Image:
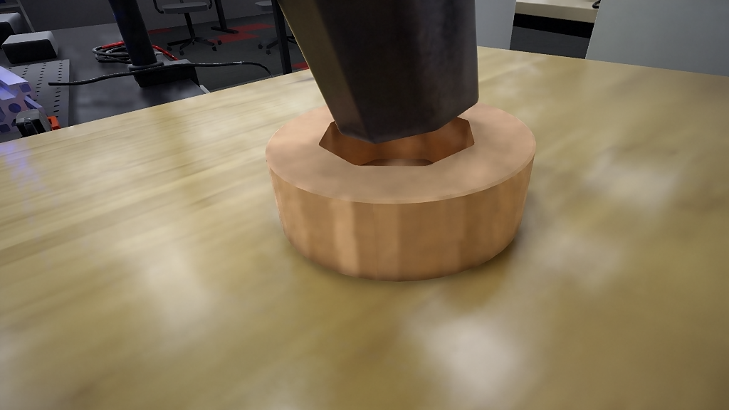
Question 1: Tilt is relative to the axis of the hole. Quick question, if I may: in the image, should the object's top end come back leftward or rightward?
It should come back 13° rightward.
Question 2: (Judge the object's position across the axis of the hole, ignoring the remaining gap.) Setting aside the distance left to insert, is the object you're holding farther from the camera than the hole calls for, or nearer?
Farther
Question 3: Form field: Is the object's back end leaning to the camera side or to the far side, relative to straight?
The back end leans 3° to the camera side.
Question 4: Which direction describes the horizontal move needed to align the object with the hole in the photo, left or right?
Left
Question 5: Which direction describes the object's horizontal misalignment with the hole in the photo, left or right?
Right
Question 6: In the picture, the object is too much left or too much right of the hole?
Too much right
